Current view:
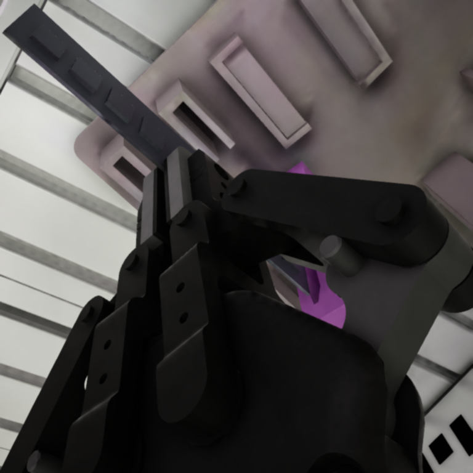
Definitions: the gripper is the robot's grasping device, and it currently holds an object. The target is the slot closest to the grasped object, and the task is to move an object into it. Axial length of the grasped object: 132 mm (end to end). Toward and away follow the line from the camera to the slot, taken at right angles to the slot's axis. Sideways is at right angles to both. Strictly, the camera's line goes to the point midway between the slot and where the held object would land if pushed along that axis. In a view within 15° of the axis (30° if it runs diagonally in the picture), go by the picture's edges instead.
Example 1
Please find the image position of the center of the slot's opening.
[310, 275]
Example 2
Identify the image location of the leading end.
[304, 270]
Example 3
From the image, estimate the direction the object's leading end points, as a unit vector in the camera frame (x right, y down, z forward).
[0.68, 0.59, 0.44]
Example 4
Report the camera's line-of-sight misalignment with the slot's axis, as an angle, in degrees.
53
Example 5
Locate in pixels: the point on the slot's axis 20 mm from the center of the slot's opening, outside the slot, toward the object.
[281, 245]
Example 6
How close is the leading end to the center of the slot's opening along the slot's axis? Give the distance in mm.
2.8 mm
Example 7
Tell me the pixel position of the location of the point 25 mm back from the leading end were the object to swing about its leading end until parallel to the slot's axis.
[266, 232]
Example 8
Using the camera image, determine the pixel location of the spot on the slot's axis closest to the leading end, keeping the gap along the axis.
[306, 271]
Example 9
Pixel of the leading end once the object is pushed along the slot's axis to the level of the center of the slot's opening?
[308, 274]
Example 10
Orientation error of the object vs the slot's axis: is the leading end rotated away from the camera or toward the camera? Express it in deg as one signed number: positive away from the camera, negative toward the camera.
-2
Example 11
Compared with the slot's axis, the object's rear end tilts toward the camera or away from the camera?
away
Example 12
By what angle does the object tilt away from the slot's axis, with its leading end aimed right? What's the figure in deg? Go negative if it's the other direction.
+3
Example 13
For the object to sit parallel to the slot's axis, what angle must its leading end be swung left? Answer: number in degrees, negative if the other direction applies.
+3
